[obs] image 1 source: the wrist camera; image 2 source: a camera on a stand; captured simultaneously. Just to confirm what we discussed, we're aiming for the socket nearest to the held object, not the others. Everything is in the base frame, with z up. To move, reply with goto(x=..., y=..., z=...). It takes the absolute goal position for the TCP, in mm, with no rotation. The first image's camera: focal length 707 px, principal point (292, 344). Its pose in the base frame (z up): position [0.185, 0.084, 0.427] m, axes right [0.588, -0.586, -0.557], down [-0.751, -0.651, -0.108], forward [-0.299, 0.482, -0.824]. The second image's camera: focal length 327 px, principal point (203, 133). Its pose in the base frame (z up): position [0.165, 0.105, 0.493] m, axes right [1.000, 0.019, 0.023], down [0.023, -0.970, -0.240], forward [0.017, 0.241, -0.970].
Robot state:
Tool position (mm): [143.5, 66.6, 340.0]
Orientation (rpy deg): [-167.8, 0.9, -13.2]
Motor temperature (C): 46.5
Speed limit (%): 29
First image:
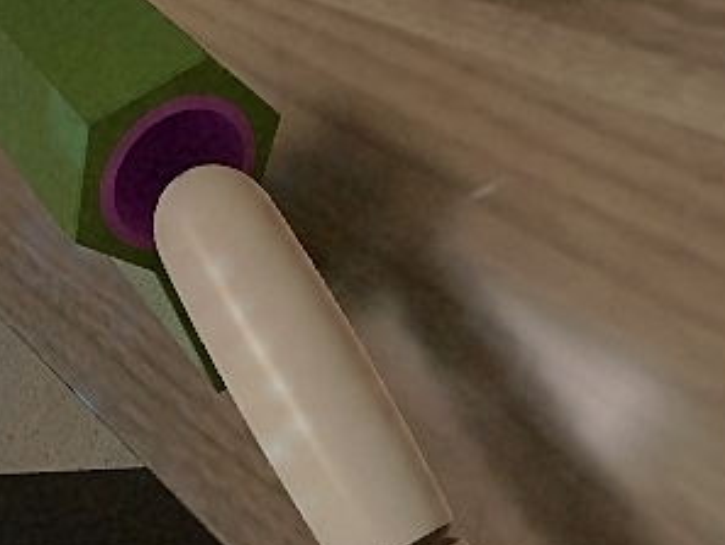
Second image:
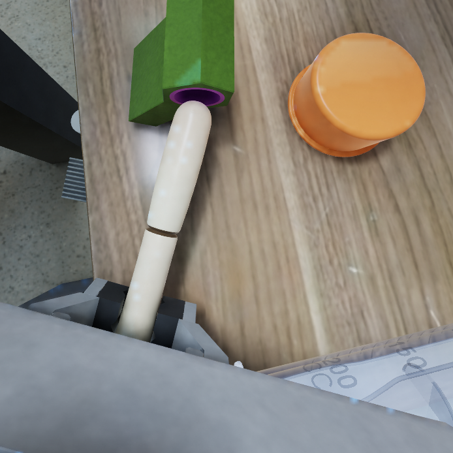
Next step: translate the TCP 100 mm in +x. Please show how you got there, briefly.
Now at [143.5, 66.6, 340.0]
Move by [100.0, 0.0, 0.0]
x: 143.5 + 100.0 = 243.5
y: 66.6 + 0.0 = 66.6
z: 340.0 + 0.0 = 340.0
So: goto(x=243.5, y=66.6, z=340.0)
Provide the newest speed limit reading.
29%
